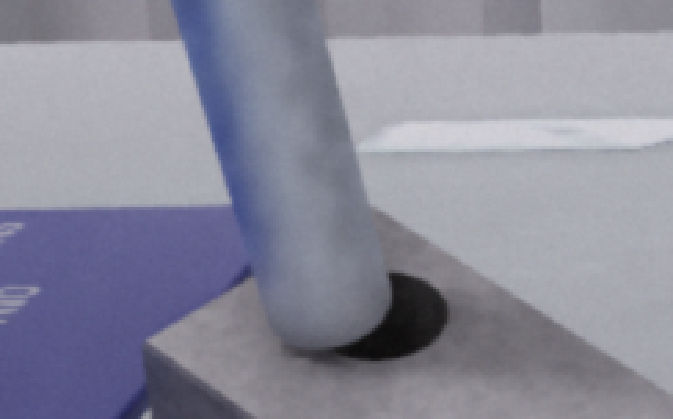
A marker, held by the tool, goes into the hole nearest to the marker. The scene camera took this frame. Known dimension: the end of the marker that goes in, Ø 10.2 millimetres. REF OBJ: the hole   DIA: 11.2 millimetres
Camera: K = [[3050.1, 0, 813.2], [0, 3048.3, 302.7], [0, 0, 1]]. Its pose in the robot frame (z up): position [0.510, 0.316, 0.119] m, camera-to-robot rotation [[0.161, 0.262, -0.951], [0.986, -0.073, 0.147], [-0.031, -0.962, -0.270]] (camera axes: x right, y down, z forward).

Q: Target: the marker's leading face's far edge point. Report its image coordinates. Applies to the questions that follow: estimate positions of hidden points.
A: (328, 271)
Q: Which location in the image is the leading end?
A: (331, 311)
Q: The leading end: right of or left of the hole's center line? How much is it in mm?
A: Left, 3.8 mm
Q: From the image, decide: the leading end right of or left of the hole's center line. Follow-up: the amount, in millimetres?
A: Left, 3.8 mm
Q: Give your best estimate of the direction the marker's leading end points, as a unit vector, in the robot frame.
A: [-0.41, 0.15, -0.90]
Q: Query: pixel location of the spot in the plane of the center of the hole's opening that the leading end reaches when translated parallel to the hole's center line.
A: (332, 322)
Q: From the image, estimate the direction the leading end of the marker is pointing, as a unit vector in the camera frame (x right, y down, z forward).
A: [0.11, 0.74, 0.66]
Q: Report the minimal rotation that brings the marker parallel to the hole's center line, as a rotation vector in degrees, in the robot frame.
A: [-8, 0, 4]
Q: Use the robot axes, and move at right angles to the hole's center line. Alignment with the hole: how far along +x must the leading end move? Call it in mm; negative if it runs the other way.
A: -0.4
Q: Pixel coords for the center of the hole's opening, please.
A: (379, 315)
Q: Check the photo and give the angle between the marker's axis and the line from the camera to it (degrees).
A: 50.5°
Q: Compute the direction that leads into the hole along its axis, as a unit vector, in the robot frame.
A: [-0.42, 0.00, -0.91]
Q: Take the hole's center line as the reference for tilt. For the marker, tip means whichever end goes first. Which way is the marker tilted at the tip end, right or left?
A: Right
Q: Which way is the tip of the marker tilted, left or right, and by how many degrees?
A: Right, 8.4 degrees
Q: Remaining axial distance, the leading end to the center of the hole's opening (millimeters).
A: 1.2 mm
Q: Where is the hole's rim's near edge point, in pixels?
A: (382, 360)
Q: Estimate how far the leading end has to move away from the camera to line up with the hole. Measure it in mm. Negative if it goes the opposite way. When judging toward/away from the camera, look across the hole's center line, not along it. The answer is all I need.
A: +0.5
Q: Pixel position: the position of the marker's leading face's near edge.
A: (334, 353)
